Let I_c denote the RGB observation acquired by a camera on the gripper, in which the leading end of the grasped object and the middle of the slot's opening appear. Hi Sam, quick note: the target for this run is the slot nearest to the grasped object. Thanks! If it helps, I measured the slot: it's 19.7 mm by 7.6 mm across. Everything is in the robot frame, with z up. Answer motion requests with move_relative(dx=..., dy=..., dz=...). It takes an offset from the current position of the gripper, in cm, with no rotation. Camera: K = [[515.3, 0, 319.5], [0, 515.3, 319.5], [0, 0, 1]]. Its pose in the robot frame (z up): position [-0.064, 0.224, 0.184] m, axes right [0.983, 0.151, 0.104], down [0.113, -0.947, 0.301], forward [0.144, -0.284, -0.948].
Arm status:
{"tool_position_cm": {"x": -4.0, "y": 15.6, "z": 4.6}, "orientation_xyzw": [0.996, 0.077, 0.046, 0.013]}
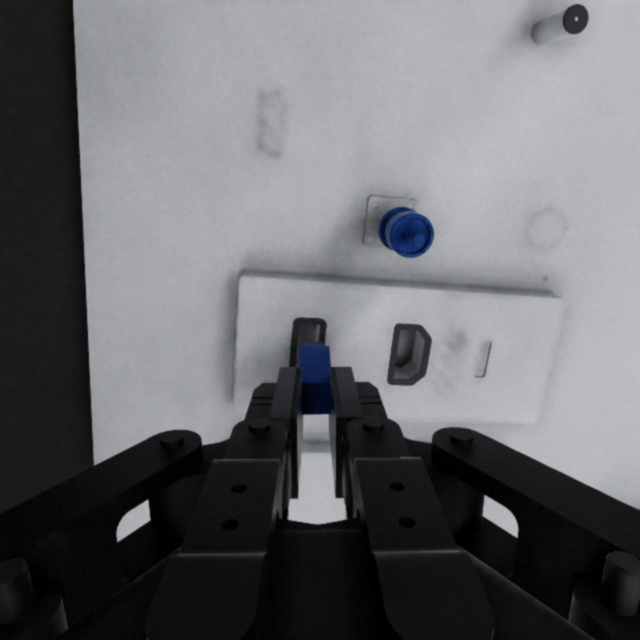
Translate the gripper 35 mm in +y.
move_relative(dx=0.0, dy=3.5, dz=0.0)
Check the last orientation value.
[0.996, 0.077, 0.046, 0.013]
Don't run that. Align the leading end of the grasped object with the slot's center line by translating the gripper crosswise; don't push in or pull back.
move_relative(dx=-0.2, dy=0.3, dz=0.0)
